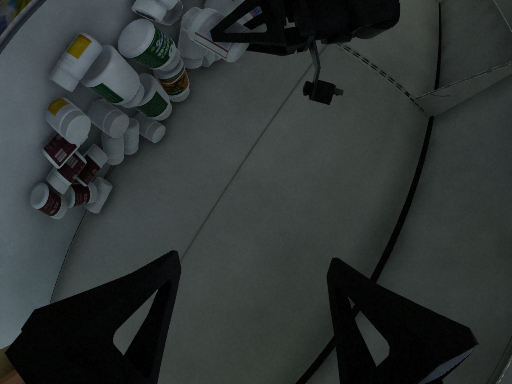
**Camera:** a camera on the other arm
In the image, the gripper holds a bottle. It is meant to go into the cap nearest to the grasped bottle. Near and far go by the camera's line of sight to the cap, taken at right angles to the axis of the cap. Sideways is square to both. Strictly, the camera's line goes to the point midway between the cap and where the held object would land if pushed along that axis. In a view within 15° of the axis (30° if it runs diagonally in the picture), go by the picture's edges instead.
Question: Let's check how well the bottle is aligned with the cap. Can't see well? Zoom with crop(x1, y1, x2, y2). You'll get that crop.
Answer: crop(150, 0, 270, 120)
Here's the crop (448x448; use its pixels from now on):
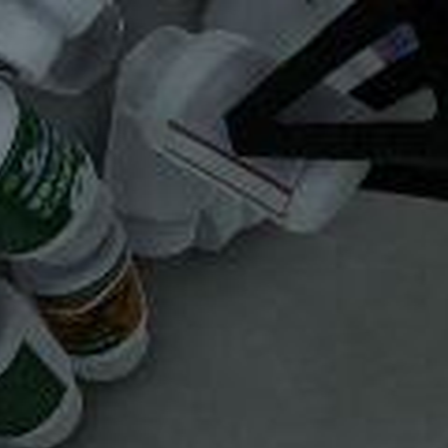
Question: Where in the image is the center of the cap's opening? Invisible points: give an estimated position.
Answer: (84, 46)
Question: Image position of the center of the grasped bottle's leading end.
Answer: (149, 68)
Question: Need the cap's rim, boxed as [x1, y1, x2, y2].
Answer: [47, 1, 119, 90]
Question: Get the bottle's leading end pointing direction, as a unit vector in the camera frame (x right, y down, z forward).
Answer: [-0.81, -0.57, -0.16]
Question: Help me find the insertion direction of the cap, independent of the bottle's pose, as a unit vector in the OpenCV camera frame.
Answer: [-0.84, -0.54, -0.01]
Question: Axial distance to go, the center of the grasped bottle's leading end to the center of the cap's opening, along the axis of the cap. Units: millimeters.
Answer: 35 mm
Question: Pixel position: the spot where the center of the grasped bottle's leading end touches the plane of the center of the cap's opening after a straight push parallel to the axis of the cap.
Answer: (75, 45)
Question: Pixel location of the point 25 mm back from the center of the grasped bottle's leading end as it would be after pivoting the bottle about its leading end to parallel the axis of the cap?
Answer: (207, 89)
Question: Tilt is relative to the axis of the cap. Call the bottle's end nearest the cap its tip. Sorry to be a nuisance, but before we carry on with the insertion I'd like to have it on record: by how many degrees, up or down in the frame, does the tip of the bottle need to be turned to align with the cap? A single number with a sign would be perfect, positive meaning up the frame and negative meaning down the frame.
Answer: -7°
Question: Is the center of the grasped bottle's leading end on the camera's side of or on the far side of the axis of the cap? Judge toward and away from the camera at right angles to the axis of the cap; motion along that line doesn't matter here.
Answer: camera's side
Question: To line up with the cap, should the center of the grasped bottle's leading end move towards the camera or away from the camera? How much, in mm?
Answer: 5 mm away
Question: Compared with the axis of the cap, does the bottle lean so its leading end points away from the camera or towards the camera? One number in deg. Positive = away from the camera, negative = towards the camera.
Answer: -6
